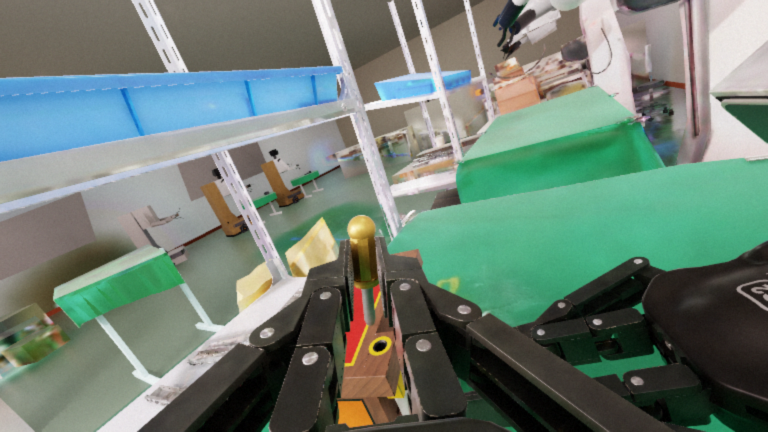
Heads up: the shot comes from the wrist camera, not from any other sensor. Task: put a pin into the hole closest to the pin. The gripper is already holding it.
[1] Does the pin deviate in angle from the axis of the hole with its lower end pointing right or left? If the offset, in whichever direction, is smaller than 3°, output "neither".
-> Left

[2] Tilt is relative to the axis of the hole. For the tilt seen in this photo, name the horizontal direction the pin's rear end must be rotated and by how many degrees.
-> Left, 16°

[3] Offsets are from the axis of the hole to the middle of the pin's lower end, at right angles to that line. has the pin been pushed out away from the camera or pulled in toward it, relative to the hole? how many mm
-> pushed out away from the camera, 3.4 mm

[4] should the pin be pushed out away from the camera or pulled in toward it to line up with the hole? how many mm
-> pulled in toward the camera, 3.4 mm
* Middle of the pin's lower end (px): (370, 323)
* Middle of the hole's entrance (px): (380, 345)
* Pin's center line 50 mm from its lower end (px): (362, 234)
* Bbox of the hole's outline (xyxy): [373, 340, 386, 351]
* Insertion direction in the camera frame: [0.34, 0.89, 0.29]
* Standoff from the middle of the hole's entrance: 12.5 mm
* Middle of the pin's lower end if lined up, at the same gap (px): (371, 327)
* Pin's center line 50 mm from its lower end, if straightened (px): (334, 243)
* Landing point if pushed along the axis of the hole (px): (378, 341)
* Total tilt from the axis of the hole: 16°
